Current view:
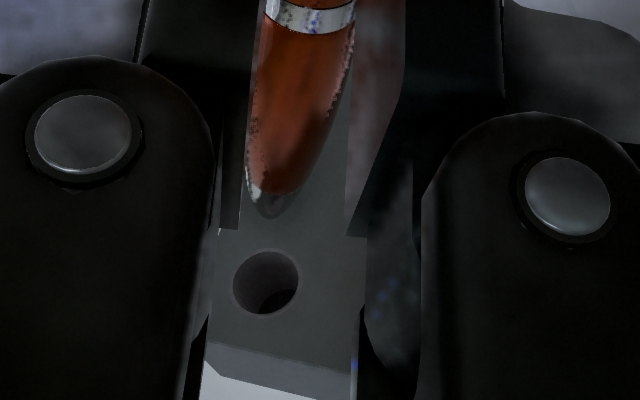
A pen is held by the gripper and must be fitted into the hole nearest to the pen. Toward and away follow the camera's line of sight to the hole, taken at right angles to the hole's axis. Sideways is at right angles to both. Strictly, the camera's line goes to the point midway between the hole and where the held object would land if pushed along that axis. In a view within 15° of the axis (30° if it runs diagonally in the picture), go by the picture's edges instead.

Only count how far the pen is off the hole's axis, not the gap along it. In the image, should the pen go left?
Yes
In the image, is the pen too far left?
No
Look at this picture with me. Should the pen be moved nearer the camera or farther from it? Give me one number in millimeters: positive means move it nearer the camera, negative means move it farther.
+7.2 mm
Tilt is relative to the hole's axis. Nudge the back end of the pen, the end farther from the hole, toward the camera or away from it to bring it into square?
Away from it
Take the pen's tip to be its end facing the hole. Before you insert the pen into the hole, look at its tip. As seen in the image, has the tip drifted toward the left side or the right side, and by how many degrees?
The left side, 15 degrees
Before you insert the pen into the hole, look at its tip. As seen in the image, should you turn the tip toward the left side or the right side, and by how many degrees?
The right side, 15 degrees
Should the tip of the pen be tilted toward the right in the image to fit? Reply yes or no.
yes
